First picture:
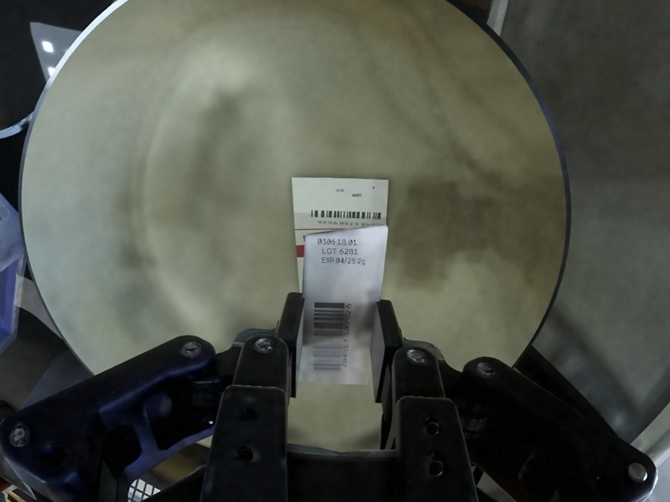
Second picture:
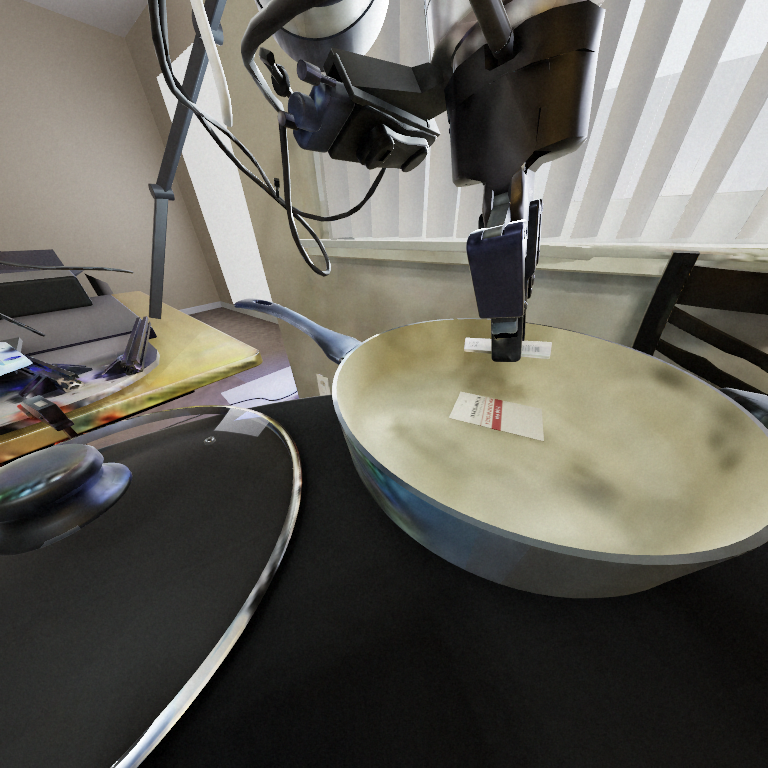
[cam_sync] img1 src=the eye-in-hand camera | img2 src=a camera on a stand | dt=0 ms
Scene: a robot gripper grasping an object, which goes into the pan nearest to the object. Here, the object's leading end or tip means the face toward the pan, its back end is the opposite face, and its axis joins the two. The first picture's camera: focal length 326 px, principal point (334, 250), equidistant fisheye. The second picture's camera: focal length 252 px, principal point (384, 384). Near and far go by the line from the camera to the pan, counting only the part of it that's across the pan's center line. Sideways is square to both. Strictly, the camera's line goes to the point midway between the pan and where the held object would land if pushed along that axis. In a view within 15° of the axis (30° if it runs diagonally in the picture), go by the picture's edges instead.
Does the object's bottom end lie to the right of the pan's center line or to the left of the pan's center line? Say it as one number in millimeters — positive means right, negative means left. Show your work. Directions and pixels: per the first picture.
Leading end at (337, 312), pan at (267, 309)
Gap along the axis ≈ 7.3 mm
Pushed straight in, it lands at (337, 301)
Its miss has a component of 68.4 px right
Scale that way ≈ 2.47 px/mm
Offset = 68.4 / 2.47 = 27.7 mm
=> 27.7

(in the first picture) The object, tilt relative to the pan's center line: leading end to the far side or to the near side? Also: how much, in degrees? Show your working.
If it were straight, the object would be seen about 37° from end-on
It's seen about 31° from end-on
Its back end leans 37 - 31 = 6° to the near side, so its leading end points to the far side
=> far side, 6 degrees

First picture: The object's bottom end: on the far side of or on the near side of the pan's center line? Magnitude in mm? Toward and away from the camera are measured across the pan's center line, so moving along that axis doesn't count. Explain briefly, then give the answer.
The first picture: leading end at (337, 312), pan at (267, 309)
The second picture: leading end at (503, 348), pan at (504, 371)
Let g be the gap along the axis, d the offset away from the first picture's camera, and s the offset to the right in the first picture
s ≈ 27.7 mm
In the first picture it looks -5.2 mm out along the axis: 0.62 g + 0.78 d - 0.13 s = -5.2
In the second picture it looks 19.3 mm out along the axis: 0.89 g - 0.04 d + 0.45 s = 19.3
Solving: g = 7.3 mm, d = -7.9 mm
=> near side, 7.9 mm

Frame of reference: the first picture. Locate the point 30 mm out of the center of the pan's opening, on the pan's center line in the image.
(255, 362)

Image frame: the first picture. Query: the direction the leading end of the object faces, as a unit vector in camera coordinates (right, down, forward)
[-0.02, -0.35, 0.94]

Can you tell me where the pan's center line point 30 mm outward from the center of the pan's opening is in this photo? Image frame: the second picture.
(513, 335)

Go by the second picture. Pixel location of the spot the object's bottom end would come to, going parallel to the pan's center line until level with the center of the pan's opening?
(501, 356)

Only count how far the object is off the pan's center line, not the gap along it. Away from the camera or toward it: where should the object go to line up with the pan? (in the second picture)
Toward it

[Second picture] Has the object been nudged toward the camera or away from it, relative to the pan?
Away from it

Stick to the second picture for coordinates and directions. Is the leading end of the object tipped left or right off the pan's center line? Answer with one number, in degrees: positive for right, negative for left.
6

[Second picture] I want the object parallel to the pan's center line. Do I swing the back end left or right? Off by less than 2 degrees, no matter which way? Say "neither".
right
